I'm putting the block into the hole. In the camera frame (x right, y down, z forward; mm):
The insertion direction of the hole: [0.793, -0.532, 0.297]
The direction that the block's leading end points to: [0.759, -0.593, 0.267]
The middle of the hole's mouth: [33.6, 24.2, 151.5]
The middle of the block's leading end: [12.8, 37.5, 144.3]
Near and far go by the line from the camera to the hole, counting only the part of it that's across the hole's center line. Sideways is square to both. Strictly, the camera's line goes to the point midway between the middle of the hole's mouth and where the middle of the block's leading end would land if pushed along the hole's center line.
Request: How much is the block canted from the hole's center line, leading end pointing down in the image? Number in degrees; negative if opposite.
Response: -3.4
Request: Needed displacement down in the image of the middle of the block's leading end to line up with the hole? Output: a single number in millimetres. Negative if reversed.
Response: 1
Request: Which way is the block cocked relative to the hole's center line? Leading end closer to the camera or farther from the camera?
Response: closer
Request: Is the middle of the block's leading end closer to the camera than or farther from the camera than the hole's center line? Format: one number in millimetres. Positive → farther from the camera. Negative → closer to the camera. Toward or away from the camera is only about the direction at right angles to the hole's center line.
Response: 0
